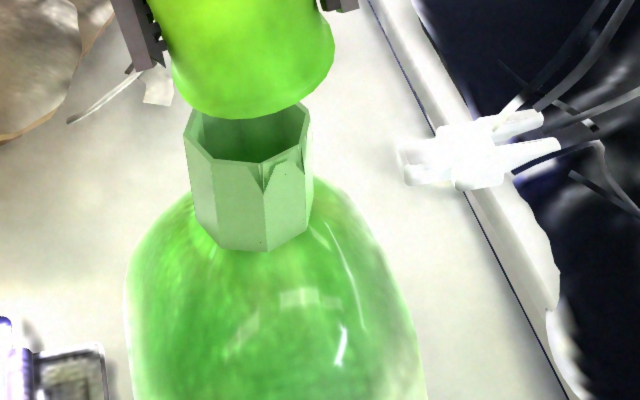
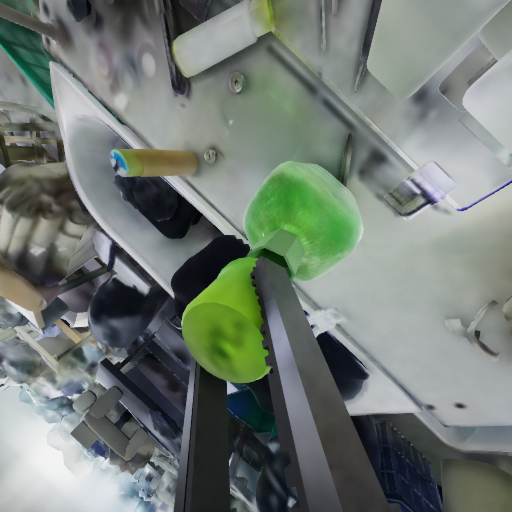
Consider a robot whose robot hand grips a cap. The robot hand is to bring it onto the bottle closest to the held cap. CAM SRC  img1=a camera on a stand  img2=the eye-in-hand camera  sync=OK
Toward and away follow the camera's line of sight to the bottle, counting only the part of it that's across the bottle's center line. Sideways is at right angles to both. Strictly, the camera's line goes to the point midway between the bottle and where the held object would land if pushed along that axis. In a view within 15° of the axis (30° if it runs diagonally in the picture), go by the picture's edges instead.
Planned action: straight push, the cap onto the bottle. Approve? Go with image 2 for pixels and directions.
No. Tilt the cap's rear end 9° away from the camera, pivoting on its leading end. Move the cap 3 mm toward the camera. Then push it straight on.
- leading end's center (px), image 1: [254, 60]
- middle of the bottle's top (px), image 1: [248, 123]
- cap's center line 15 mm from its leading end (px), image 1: [239, 9]
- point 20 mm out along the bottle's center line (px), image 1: [241, 55]
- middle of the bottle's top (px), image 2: [266, 271]
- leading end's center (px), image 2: [252, 293]
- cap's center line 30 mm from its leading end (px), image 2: [219, 336]
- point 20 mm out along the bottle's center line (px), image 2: [252, 292]
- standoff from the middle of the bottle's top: 17 mm
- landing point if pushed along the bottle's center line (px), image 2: [264, 274]
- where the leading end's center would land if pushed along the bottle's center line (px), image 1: [259, 119]
